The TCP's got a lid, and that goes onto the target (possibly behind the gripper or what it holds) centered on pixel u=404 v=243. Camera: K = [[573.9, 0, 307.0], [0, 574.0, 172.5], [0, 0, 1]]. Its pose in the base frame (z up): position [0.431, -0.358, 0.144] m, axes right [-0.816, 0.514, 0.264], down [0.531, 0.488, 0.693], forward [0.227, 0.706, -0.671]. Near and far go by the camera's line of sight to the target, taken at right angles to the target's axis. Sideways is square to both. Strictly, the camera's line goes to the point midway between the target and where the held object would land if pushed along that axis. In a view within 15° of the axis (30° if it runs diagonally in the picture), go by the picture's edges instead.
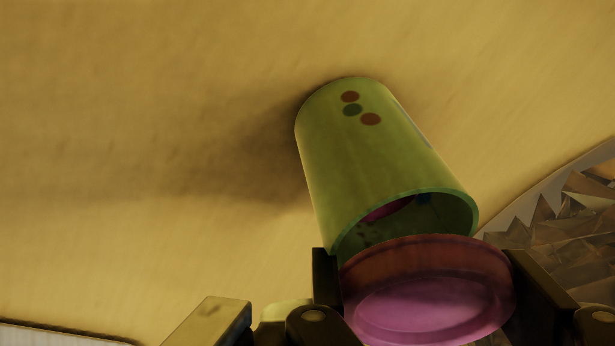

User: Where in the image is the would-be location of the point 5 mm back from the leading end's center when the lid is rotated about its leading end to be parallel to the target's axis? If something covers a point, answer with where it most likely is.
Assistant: (428, 299)
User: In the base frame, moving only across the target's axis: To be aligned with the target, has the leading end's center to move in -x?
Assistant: yes
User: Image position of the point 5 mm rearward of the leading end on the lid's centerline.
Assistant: (423, 300)
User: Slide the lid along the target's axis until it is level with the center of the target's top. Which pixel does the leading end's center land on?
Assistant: (407, 255)
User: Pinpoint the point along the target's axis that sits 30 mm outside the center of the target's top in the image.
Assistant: (451, 338)
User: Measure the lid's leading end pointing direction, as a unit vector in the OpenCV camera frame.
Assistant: [-0.01, -0.75, 0.66]
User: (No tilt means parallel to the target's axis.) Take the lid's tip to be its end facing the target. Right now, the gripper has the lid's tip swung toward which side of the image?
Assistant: Right
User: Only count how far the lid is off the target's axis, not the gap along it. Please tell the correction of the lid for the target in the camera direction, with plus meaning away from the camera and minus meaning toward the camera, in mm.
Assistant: -6 mm
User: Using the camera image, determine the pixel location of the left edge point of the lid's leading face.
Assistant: (337, 301)
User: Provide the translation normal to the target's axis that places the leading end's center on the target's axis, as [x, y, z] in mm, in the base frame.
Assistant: [-2.0, -5.8, 0.0]
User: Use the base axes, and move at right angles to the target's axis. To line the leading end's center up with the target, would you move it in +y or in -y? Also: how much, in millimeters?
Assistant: -y, 6 mm
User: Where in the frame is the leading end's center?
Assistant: (421, 284)
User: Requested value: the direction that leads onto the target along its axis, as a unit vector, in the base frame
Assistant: [0.00, 0.00, -1.00]
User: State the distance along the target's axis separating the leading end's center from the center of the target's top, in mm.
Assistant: 10 mm
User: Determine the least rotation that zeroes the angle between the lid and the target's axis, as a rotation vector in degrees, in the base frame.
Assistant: [-5, -14, 0]
